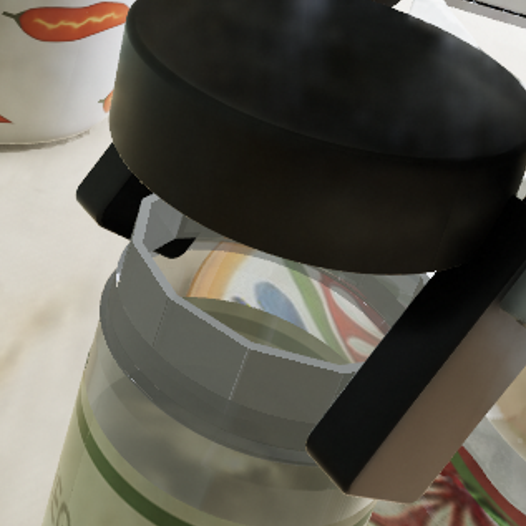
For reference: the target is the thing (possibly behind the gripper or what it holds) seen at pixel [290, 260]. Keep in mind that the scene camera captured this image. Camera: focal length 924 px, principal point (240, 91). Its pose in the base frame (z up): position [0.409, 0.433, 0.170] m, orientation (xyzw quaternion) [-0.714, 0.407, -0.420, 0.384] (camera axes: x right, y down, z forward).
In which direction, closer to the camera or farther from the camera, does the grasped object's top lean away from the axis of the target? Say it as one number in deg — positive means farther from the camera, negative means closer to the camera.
-4

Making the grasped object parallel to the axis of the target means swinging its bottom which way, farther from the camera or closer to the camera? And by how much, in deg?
4 degrees closer

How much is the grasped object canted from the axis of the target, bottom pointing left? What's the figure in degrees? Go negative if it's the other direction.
-3

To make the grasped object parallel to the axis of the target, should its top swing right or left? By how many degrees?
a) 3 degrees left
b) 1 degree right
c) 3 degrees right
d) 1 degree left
c

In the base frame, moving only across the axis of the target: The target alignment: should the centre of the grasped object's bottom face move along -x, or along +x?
+x

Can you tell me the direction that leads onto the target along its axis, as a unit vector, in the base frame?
[0.00, 0.00, -1.00]

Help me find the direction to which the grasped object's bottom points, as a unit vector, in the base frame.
[0.08, -0.05, -1.00]

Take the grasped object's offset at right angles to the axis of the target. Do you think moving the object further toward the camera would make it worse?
Yes

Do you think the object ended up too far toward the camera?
Yes

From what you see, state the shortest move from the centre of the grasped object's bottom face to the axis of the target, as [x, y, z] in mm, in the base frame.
[5.6, -2.1, 0.0]

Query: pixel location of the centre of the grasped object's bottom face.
(308, 150)

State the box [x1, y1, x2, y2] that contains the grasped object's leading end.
[108, 60, 505, 278]

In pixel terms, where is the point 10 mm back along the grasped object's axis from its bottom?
(328, 79)

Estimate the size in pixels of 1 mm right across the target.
7.3

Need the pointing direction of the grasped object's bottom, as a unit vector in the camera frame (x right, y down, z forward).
[-0.22, 0.88, 0.42]

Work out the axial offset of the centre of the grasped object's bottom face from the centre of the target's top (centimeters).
1.84

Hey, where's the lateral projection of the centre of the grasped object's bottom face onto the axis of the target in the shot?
(333, 143)

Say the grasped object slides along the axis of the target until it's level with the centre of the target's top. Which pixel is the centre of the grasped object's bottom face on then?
(264, 271)

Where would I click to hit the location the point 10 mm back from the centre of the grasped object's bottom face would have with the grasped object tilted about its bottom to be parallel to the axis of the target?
(333, 79)

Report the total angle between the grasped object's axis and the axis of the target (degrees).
5
